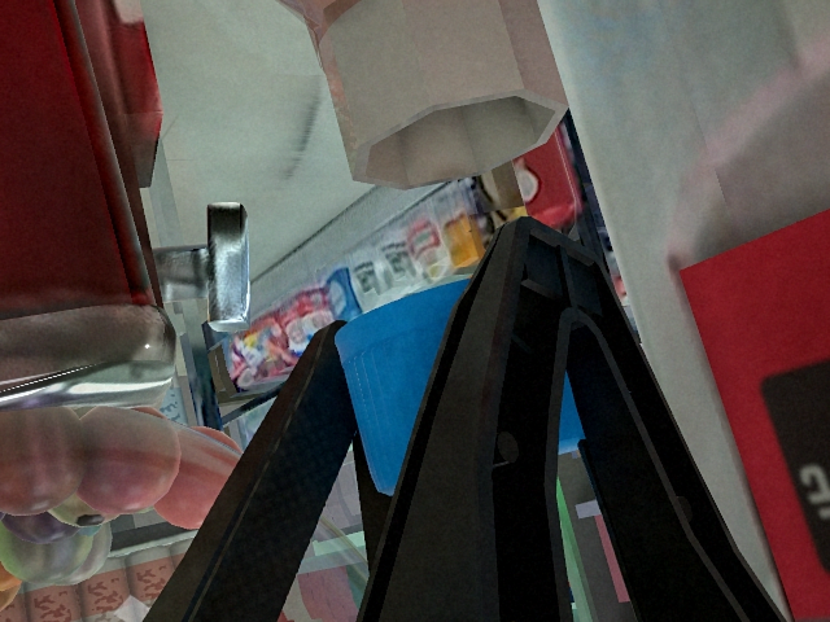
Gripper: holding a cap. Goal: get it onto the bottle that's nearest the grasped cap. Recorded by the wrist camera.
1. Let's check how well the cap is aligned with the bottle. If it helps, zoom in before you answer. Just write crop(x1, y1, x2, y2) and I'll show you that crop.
crop(220, 0, 650, 430)
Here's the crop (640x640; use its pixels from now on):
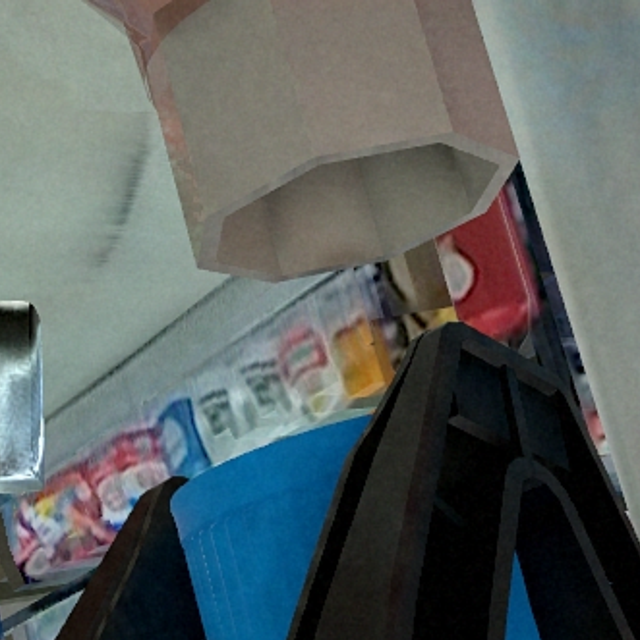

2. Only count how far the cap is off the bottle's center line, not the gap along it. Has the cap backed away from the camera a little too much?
Yes

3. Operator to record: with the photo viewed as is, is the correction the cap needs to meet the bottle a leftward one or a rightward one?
Rightward

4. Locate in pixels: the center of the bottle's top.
(354, 214)

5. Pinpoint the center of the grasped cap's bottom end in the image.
(357, 460)

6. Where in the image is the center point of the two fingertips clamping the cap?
(355, 459)

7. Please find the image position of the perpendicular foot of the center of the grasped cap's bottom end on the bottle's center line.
(410, 414)

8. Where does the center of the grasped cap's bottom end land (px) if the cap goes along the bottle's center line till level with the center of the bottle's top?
(308, 279)

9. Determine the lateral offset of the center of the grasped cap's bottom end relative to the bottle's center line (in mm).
13
